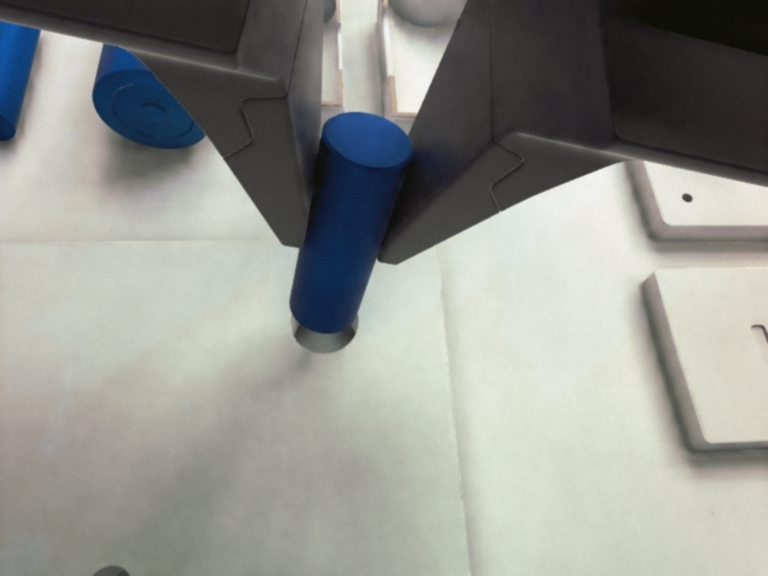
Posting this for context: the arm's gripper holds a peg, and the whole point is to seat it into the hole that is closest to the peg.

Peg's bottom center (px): (323, 306)
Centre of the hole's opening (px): (324, 321)
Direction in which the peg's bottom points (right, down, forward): [-0.23, 0.61, 0.76]
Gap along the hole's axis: 12.7 mm
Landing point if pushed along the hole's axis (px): (324, 328)
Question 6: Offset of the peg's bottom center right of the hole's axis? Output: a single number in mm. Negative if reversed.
-0.1
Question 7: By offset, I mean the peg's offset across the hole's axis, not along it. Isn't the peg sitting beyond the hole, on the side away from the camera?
No
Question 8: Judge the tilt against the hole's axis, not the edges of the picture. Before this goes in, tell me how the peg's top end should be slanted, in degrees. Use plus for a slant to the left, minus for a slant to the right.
+10°
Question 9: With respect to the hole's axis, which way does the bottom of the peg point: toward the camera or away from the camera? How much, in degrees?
Toward, 11°
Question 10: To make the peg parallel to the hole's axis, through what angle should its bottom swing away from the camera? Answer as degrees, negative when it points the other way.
11
